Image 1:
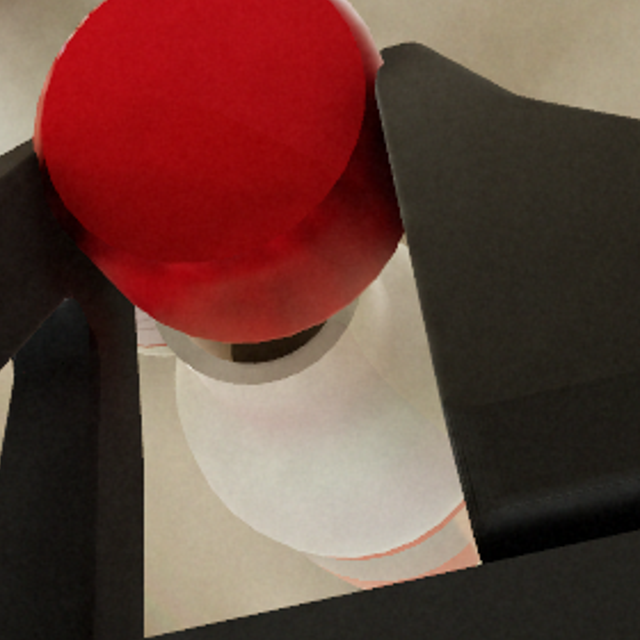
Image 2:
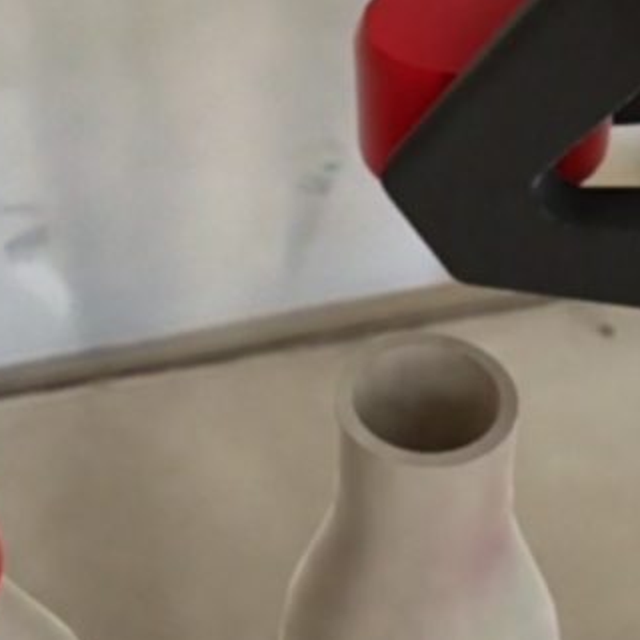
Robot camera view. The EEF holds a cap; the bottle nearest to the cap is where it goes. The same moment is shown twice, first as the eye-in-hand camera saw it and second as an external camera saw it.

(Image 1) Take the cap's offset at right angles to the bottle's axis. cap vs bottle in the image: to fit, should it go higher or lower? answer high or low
high
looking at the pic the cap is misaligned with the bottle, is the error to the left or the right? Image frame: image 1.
to the right
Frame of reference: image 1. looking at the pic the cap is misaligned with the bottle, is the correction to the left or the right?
to the left
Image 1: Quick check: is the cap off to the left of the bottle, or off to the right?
It's off to the right.
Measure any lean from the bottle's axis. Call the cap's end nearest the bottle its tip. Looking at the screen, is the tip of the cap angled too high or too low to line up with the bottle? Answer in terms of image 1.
Too low
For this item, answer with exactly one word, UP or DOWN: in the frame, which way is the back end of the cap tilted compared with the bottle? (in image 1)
UP
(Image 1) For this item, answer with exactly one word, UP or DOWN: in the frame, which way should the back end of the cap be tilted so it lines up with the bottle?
DOWN
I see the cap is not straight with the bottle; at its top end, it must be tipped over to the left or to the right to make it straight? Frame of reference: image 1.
It must be tipped to the right.
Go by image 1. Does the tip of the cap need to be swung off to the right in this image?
No.
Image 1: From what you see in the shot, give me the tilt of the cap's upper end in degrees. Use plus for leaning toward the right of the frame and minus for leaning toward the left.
-2.3°
